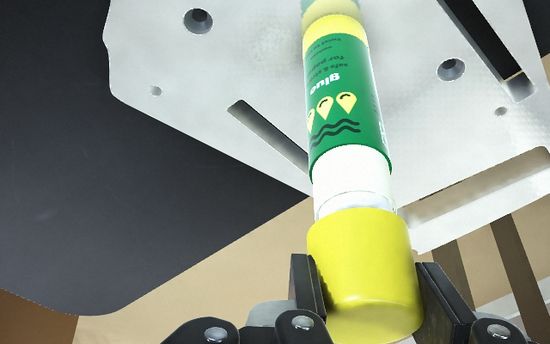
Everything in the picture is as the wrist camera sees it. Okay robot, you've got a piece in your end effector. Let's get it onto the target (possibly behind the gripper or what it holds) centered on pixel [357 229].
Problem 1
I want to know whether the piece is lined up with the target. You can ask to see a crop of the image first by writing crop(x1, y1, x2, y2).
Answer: crop(250, 90, 470, 310)
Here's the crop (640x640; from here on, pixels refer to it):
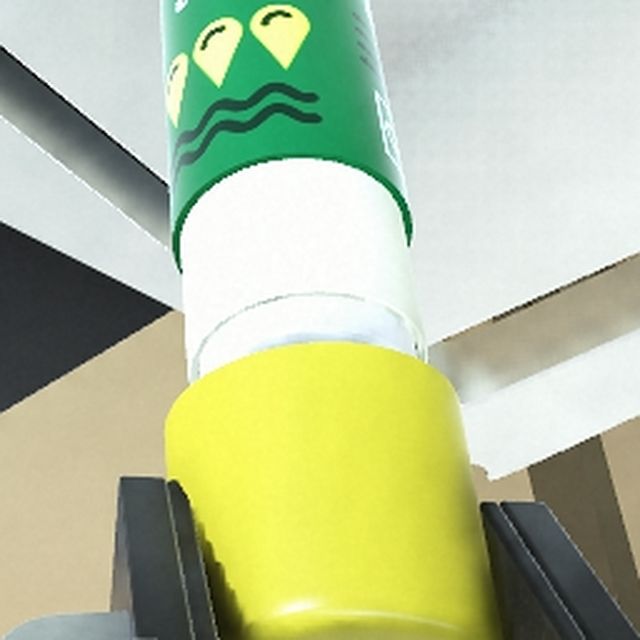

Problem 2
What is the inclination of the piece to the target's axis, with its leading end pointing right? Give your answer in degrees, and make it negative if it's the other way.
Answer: -0.3

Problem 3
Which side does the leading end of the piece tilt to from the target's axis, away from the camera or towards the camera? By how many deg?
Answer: towards, 5.3 deg

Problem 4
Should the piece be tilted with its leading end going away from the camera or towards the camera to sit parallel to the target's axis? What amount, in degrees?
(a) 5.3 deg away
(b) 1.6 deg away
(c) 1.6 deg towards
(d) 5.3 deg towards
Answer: a

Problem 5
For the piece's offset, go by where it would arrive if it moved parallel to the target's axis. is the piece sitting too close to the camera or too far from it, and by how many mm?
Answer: too close to the camera, 5.5 mm

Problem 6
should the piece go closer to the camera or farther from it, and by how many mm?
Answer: farther from the camera, 5.5 mm

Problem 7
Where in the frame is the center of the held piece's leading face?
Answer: (311, 424)

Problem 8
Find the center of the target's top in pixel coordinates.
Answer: (311, 404)

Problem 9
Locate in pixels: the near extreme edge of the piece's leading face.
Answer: (301, 341)

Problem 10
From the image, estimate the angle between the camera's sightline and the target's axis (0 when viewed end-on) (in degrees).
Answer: 52.1 deg

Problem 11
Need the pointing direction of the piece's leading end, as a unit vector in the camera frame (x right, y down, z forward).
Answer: [-0.01, -0.78, 0.63]

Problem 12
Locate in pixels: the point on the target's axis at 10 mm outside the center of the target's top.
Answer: (320, 478)

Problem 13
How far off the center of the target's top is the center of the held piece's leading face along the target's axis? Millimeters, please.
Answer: 6.9 mm

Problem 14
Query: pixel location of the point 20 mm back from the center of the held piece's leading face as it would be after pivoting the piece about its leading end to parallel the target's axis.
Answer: (330, 589)

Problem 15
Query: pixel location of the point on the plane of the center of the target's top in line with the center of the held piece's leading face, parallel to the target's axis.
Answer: (305, 374)
